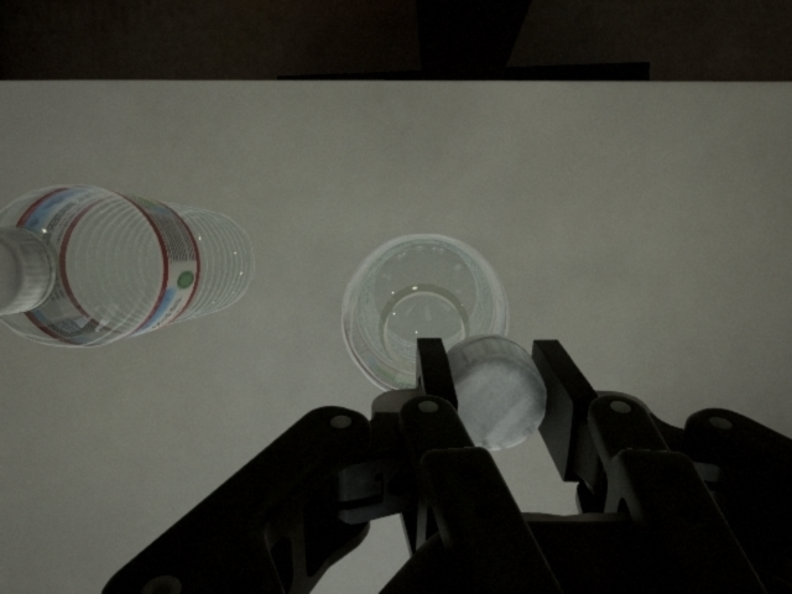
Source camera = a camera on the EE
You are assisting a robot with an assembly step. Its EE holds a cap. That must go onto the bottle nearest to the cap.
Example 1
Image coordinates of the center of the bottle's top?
[424, 329]

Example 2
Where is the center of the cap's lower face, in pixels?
[486, 380]

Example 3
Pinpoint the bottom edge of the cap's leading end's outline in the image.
[483, 424]

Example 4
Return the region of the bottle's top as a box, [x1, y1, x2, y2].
[378, 283, 470, 374]

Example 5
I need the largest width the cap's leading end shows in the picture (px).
101 px

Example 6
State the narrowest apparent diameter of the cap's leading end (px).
89 px

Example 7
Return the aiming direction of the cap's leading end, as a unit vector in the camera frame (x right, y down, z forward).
[-0.02, -0.33, 0.94]

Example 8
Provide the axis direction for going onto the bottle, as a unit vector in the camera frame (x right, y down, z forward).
[0.05, -0.07, 1.00]

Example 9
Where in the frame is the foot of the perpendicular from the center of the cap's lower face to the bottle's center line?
[423, 341]

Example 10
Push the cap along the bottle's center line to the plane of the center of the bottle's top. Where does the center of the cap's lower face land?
[478, 363]

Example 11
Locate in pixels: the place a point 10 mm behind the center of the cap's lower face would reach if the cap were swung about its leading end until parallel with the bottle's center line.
[489, 388]

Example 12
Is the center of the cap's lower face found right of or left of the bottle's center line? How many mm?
Right, 17.5 mm

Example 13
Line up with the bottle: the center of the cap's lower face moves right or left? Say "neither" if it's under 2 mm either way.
Left

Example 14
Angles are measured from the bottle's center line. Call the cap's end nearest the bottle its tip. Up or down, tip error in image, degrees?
Up 15°

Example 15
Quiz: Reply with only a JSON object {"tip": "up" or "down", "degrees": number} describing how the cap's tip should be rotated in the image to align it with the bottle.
{"tip": "down", "degrees": 15}

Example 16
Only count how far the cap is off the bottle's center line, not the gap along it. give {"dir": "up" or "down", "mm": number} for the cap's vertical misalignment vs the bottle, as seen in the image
{"dir": "down", "mm": 11.0}

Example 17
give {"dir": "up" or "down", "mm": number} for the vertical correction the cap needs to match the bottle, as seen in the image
{"dir": "up", "mm": 11.0}

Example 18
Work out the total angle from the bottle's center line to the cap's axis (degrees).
16°
